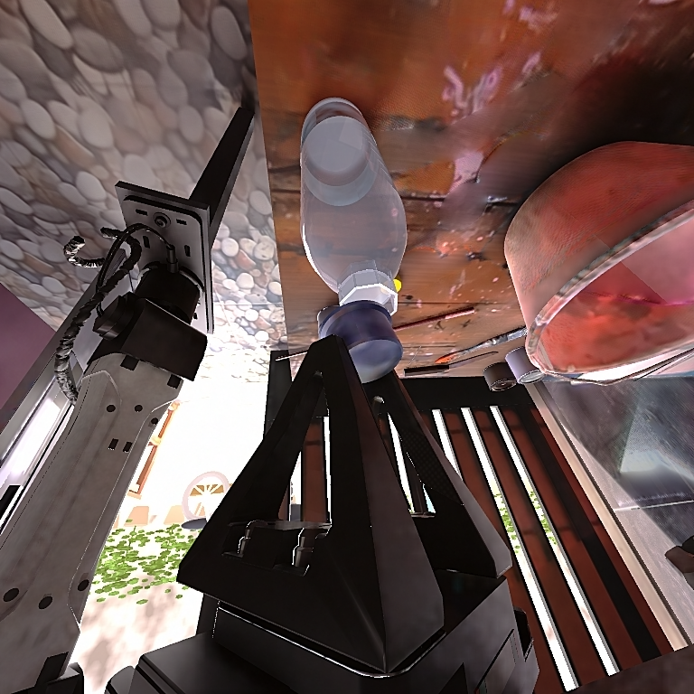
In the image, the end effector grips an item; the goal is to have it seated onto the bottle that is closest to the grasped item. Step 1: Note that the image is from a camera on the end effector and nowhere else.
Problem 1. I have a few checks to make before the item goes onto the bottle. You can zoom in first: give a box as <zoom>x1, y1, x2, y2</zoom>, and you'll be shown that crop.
<zoom>270, 230, 420, 380</zoom>
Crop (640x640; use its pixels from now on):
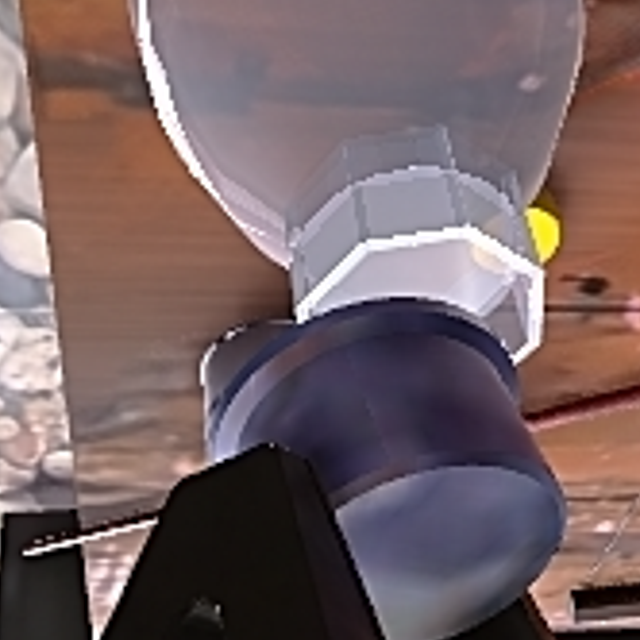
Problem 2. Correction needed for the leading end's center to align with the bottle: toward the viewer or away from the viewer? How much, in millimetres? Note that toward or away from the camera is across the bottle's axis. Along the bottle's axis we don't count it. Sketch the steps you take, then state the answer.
Leading end at [365, 420], bottle at [421, 327]
Gap along the axis ≈ 7.1 mm
Pushed straight on, it lands at [357, 371]
Its miss has a component of 31.4 px away from the viewer
Scale that way ≈ 6.43 px/mm
Offset = 31.4 / 6.43 = 4.9 mm
Final answer: Toward, 4.9 mm
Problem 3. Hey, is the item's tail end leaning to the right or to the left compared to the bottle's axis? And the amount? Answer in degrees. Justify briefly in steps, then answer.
Leading end at [365, 420]
20 mm back along its center line: [422, 567]
If it were straight, that would be at [389, 579]
The difference has a component of 34.3 px to the right
At about 10.52 px/mm, that's 34.3 / 10.52 = 3.3 mm
Its tail end leans asin(3.3 / 20) = 9° that way, so its leading end points to the left
Final answer: Right, 9°
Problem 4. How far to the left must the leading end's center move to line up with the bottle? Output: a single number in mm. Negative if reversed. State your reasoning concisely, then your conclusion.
Leading end at [365, 420], bottle at [421, 327]
Gap along the axis ≈ 7.1 mm
Pushed straight on, it lands at [357, 371]
Its miss has a component of 70.9 px to the left
Scale that way ≈ 9.33 px/mm
Offset = 70.9 / 9.33 = 7.6 mm
Final answer: -7.6
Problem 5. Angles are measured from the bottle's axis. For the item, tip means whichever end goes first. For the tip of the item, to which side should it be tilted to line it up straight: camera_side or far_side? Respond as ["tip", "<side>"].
["tip", "camera_side"]
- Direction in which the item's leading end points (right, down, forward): [-0.25, -0.74, 0.62]
